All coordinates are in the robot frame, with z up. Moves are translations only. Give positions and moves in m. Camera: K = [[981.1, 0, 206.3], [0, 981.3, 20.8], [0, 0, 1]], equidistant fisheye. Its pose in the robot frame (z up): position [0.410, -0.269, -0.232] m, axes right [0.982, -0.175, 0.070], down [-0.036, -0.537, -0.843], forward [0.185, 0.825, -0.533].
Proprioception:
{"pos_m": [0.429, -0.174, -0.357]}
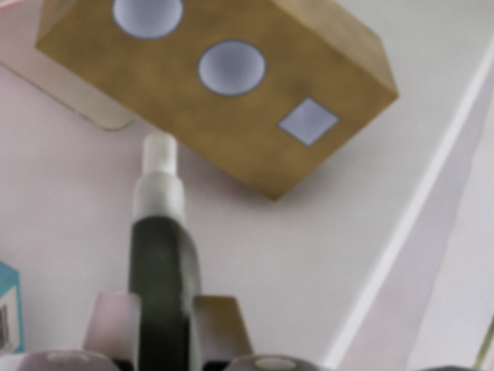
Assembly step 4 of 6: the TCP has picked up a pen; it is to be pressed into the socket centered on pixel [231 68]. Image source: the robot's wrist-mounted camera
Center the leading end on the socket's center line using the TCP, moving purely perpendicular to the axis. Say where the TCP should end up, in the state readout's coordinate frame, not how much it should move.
[0.444, -0.176, -0.356]
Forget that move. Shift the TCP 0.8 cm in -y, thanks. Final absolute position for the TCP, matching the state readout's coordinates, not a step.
[0.429, -0.182, -0.357]
